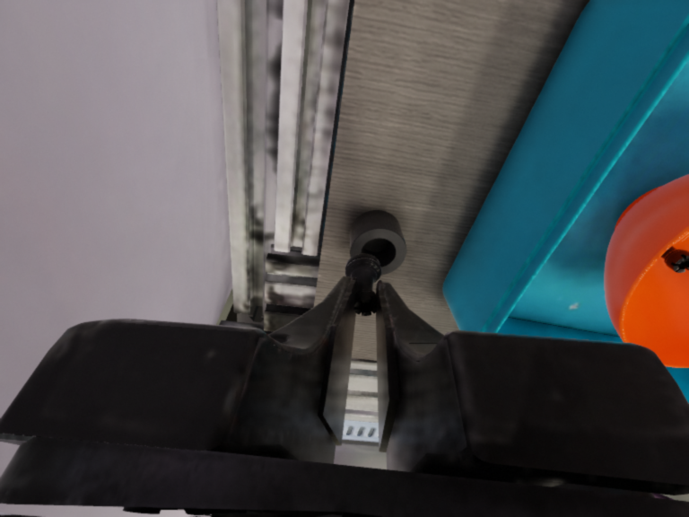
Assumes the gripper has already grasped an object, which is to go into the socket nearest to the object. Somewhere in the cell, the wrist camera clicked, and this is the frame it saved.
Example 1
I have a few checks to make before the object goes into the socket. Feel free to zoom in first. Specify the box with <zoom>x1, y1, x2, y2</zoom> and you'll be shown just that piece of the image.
<zoom>290, 220, 410, 340</zoom>
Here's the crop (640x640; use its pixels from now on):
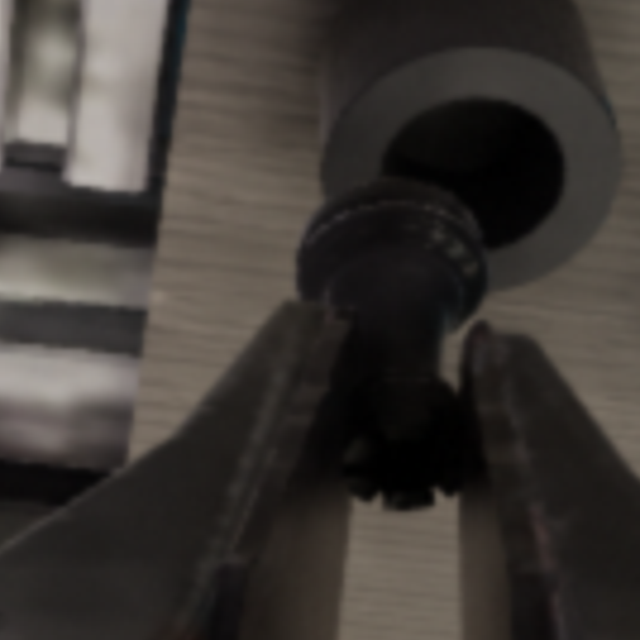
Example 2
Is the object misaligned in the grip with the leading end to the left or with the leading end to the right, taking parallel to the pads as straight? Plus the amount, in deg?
left, 6.3°
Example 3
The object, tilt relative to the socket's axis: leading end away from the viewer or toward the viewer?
toward
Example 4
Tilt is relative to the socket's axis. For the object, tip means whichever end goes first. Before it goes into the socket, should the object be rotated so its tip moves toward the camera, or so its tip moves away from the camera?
It should be rotated so its tip moves away from the camera.
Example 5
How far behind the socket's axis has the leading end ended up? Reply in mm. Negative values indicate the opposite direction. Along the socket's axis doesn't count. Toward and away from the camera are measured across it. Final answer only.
-4.7
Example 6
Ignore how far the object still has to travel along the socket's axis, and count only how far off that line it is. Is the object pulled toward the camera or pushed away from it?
pulled
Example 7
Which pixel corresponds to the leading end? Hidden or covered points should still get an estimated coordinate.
[389, 246]
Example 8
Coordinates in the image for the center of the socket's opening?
[472, 177]
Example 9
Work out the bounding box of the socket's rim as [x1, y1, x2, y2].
[379, 97, 565, 253]
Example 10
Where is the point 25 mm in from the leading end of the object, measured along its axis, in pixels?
[405, 447]
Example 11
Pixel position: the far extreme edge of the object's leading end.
[398, 312]
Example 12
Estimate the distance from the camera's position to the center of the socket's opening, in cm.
17.5 cm
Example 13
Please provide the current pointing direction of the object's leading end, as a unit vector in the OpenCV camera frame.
[-0.01, -0.64, 0.76]
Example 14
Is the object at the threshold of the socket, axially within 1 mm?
no
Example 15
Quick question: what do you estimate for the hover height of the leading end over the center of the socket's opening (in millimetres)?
17.1 mm
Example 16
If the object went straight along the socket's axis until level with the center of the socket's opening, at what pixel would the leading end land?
[381, 149]
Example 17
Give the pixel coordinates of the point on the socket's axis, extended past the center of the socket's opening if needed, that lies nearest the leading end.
[487, 275]
